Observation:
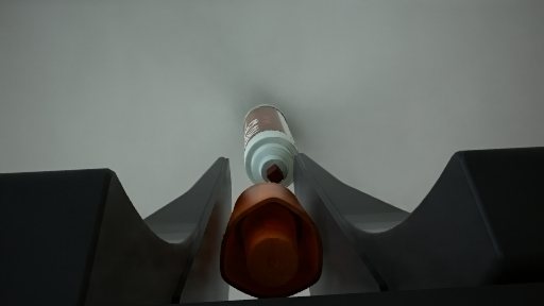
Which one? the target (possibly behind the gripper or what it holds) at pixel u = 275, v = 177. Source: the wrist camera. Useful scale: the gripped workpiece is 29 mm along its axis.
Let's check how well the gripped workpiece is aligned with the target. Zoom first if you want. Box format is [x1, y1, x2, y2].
[190, 150, 320, 280]
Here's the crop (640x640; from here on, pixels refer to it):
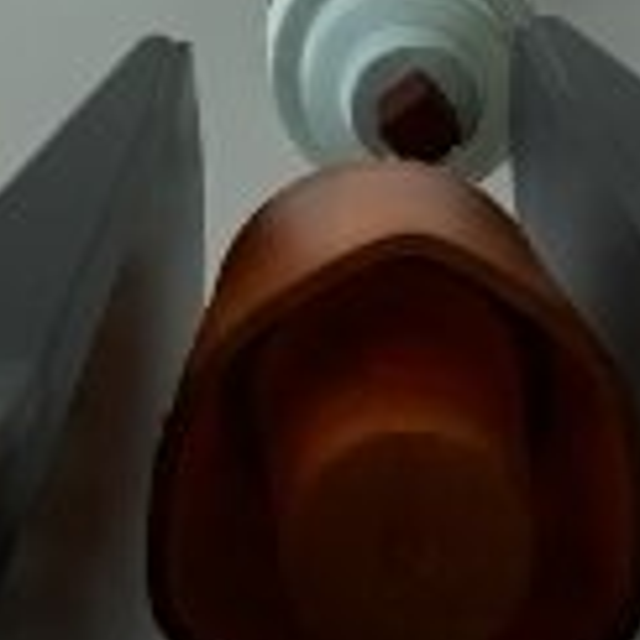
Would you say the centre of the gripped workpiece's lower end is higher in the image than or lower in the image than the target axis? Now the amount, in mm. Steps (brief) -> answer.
Leading end at [380, 320], target at [421, 136]
Gap along the axis ≈ 28.3 mm
Pushed straight on, it lands at [364, 173]
Its miss has a component of 37.1 px toward the bottom of the picture
Scale that way ≈ 17.68 px/mm
Offset = 37.1 / 17.68 = 2.1 mm
=> Lower, 2.1 mm
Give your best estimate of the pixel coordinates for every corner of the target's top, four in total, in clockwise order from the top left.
[374, 134], [424, 90], [468, 138], [418, 181]
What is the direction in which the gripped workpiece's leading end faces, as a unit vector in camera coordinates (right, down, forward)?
[-0.04, -0.18, 0.98]
